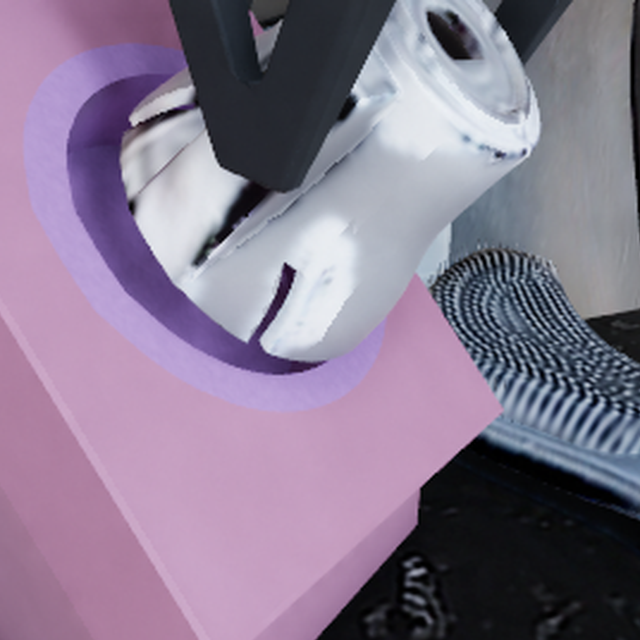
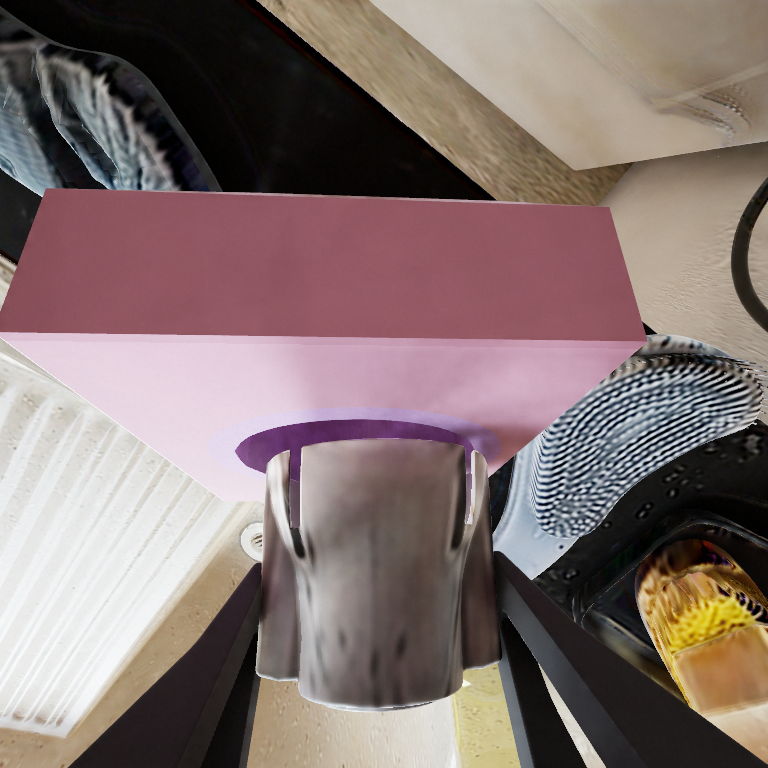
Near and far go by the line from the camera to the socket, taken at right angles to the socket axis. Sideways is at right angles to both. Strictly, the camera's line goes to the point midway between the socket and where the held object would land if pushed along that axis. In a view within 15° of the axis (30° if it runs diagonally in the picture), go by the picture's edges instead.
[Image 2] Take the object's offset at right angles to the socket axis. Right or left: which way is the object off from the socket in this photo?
It's off to the right.

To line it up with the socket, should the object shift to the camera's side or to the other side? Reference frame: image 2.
the camera's side

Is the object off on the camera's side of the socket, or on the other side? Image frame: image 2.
the other side
